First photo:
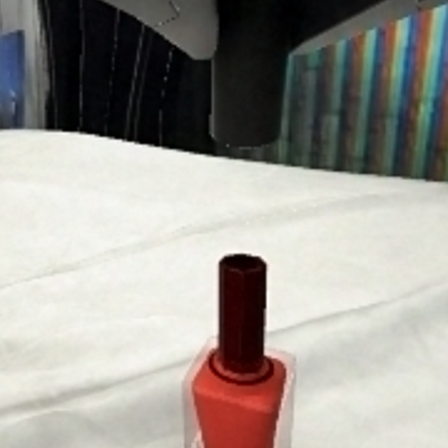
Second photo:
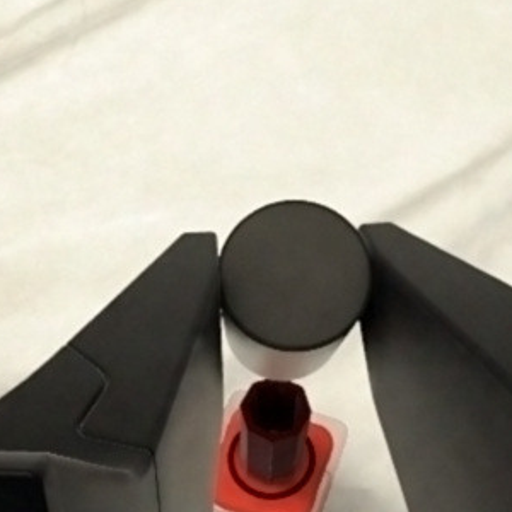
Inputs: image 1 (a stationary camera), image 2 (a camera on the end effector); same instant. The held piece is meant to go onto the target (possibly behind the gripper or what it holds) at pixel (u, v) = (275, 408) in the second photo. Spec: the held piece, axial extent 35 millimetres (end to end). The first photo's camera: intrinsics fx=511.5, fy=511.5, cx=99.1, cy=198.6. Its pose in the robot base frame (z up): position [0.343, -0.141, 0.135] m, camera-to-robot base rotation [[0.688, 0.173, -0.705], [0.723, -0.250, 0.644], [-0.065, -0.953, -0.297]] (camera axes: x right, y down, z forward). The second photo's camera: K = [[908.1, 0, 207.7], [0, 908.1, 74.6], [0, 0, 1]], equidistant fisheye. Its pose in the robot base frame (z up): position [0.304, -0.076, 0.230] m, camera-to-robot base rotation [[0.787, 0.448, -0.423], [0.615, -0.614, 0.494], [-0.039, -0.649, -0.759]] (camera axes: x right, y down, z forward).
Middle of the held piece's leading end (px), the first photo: (245, 132)
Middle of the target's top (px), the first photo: (242, 262)
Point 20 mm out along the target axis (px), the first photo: (243, 191)
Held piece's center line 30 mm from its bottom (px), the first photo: (251, 8)
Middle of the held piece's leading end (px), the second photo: (283, 323)
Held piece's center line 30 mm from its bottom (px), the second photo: (293, 281)
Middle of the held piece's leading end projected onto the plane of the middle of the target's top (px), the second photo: (276, 405)
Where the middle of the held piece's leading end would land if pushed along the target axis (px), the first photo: (243, 261)
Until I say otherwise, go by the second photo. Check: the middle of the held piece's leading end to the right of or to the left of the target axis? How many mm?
Right, 0.2 mm
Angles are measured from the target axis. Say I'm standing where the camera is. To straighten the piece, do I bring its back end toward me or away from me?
Away
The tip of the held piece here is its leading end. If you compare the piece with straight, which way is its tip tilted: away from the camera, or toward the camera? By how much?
Away from the camera, 16 degrees
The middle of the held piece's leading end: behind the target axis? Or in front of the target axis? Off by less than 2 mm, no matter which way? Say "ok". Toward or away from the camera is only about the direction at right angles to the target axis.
ok
